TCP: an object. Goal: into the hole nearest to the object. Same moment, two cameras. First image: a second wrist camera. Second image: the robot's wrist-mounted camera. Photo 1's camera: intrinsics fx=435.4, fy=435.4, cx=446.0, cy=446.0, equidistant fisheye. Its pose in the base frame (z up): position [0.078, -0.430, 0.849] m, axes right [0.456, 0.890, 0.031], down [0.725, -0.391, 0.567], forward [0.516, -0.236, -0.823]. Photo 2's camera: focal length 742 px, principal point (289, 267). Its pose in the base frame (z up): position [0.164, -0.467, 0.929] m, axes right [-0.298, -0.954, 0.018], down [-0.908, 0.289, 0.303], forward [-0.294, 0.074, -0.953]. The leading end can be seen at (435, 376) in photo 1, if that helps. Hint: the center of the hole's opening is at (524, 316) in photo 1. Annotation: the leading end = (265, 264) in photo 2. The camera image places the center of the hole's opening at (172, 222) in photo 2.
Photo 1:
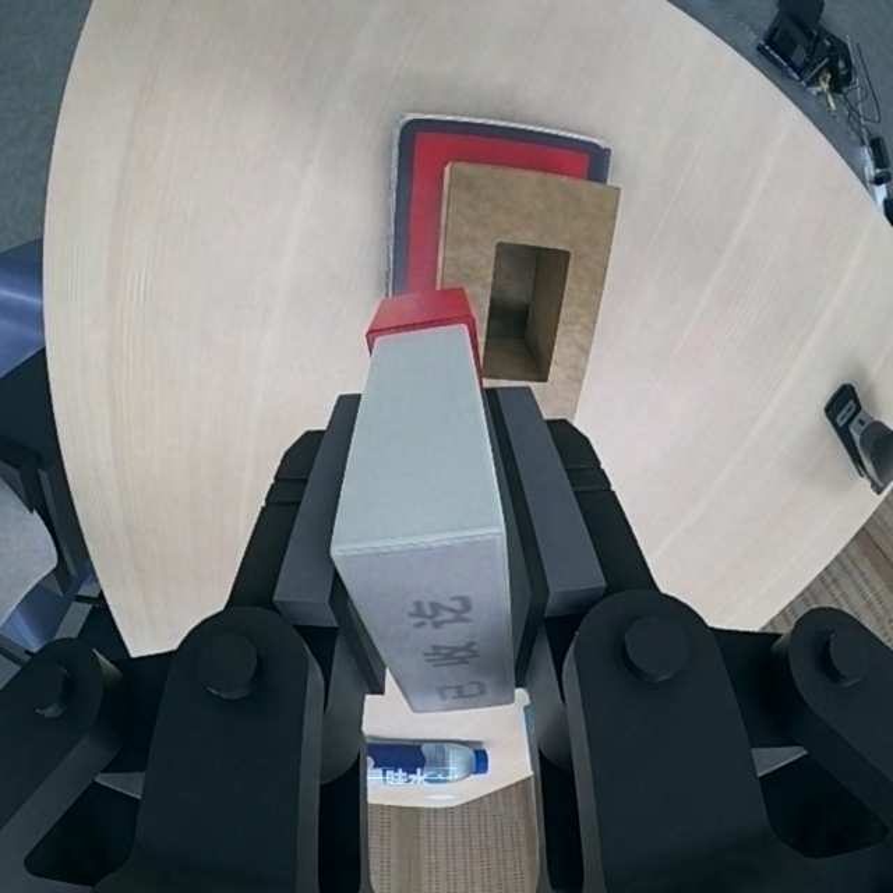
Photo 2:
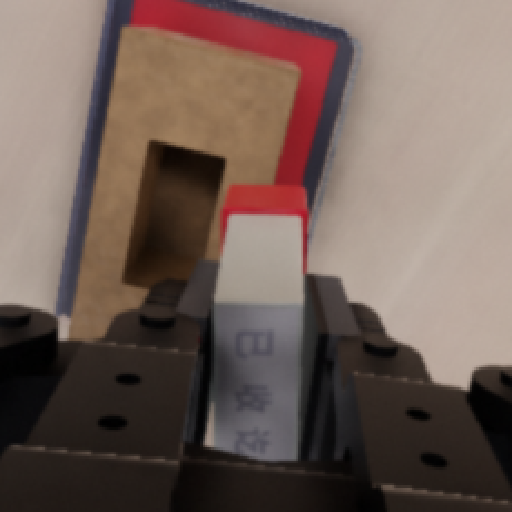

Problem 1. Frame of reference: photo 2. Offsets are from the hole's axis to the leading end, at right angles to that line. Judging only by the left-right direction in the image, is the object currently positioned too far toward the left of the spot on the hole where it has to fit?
No
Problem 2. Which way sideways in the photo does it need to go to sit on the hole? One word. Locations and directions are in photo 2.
left
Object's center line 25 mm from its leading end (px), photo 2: (262, 303)
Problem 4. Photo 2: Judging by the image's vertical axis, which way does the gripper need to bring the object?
Up
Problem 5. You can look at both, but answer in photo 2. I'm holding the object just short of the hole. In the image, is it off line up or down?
down
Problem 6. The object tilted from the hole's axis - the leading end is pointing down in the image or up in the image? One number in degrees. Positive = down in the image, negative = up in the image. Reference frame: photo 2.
-1
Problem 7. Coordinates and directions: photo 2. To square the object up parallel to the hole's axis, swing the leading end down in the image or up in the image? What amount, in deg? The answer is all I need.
1° down
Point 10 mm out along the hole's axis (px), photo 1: (531, 327)
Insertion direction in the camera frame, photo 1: [-0.03, -0.57, 0.82]
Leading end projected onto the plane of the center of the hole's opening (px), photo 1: (434, 325)
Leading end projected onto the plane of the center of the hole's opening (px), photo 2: (267, 227)
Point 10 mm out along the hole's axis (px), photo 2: (167, 231)
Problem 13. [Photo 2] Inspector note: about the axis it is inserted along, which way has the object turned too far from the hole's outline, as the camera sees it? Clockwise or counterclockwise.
counterclockwise
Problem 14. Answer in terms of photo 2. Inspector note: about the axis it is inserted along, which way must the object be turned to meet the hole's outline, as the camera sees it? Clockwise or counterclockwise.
clockwise
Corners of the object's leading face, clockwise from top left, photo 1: (378, 299), (464, 285), (483, 444), (412, 454)
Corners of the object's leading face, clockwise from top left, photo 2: (228, 183), (305, 185), (299, 339), (227, 337)
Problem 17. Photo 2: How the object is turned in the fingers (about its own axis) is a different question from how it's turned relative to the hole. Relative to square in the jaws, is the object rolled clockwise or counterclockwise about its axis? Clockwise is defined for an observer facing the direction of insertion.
Counterclockwise
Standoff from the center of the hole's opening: 34.8 mm
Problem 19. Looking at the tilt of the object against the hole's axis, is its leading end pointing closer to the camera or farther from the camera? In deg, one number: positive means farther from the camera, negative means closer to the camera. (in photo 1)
1
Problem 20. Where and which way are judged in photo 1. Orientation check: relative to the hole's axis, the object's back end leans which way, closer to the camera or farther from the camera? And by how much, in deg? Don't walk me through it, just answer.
1° closer
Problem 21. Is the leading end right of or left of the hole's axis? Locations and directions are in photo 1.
Left
